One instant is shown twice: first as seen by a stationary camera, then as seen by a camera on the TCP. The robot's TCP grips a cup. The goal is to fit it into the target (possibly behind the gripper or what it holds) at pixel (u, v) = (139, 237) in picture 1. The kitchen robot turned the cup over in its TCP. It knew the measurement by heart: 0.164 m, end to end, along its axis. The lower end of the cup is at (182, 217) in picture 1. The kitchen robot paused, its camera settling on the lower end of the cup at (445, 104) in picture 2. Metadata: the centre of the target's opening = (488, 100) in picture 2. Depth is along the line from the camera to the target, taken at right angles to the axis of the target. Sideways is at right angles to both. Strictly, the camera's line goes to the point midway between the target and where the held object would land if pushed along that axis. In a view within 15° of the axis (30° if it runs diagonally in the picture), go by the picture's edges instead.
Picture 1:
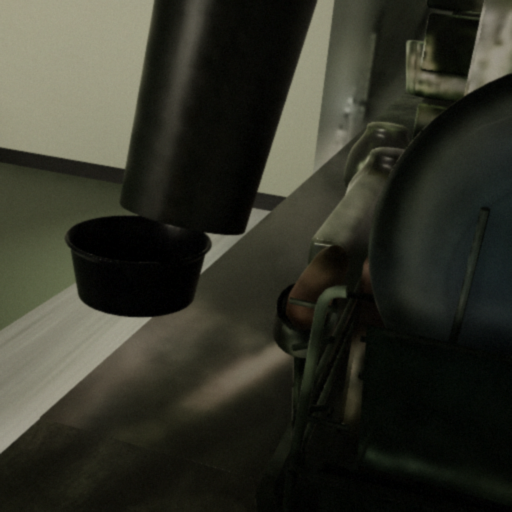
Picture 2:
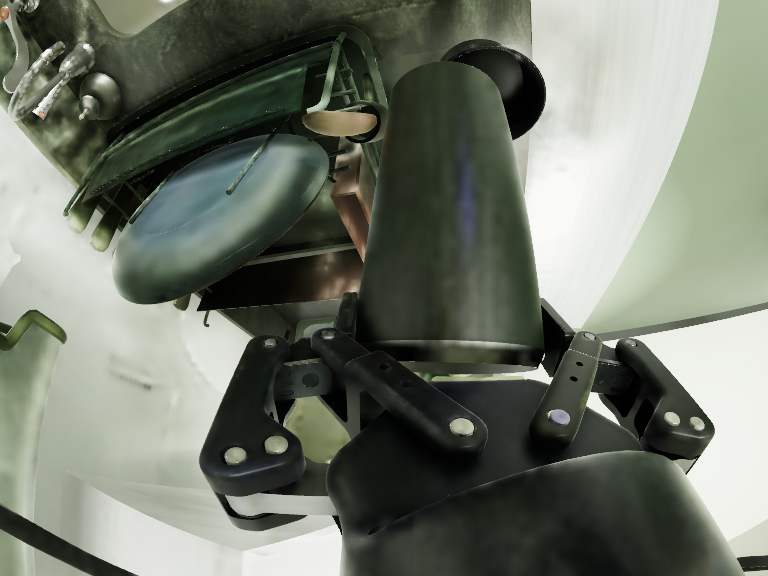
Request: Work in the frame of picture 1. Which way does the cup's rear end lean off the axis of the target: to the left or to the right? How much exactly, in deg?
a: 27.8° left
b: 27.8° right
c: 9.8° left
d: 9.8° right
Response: d
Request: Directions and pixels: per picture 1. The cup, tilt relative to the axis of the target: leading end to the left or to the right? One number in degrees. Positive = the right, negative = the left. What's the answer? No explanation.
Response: -9.8
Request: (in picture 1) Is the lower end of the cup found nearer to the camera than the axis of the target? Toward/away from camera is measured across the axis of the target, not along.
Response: yes
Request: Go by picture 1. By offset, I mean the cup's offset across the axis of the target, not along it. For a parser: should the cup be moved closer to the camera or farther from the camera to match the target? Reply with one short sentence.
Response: It should be moved farther from the camera.
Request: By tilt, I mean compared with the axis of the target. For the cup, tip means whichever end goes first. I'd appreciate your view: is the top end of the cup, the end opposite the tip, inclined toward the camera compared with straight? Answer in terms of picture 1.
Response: No
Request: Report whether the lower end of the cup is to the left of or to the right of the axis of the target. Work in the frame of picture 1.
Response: right
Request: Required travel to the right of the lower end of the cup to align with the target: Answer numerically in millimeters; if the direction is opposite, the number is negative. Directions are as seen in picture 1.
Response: -23.9
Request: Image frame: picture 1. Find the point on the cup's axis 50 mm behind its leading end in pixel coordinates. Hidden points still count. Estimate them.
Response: (203, 128)
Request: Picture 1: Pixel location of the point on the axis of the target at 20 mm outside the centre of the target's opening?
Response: (140, 205)
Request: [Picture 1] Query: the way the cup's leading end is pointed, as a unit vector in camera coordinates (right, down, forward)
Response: [-0.24, 0.95, 0.18]
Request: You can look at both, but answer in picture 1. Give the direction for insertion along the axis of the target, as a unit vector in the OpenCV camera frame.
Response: [-0.09, 0.93, 0.35]
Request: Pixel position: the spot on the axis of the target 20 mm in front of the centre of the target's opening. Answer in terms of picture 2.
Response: (495, 114)
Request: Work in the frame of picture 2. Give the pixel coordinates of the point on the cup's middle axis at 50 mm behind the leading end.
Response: (449, 164)
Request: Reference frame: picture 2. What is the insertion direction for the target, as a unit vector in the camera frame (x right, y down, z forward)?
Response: [0.02, -0.86, 0.50]
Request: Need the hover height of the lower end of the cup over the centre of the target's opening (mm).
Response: 22.2 mm
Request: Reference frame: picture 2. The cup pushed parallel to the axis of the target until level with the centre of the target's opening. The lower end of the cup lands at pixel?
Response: (442, 89)
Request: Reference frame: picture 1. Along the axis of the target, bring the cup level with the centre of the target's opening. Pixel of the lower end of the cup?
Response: (180, 254)
